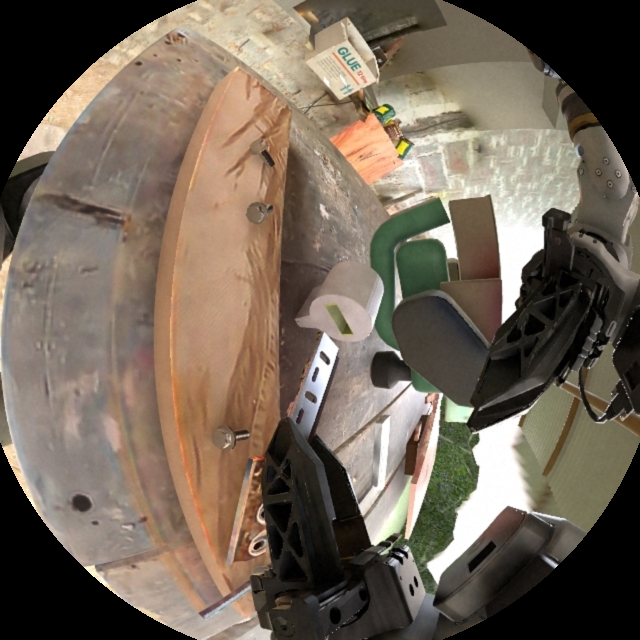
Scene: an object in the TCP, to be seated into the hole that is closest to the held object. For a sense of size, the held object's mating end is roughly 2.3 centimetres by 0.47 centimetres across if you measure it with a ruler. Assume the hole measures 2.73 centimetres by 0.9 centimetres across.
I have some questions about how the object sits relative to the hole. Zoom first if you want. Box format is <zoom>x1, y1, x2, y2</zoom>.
<zoom>220, 290, 410, 480</zoom>
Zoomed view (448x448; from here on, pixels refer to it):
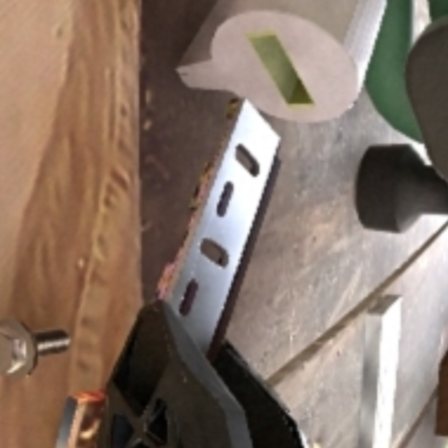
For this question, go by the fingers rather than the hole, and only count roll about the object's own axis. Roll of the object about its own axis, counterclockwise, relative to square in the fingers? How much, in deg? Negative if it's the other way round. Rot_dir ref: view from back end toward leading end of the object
1
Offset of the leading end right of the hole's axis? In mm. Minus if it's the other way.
0
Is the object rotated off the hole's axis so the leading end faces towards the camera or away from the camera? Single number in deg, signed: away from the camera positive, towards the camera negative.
-5
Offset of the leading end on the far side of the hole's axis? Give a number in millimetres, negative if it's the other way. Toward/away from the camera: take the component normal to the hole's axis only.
0
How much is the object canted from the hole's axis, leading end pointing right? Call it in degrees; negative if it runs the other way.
-5
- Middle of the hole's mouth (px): [282, 71]
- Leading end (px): [260, 123]
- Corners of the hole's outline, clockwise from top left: [248, 38], [276, 34], [313, 103], [287, 104]
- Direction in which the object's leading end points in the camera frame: [0.31, -0.78, 0.54]
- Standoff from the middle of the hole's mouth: 20 mm
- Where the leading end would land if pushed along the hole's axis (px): [283, 71]
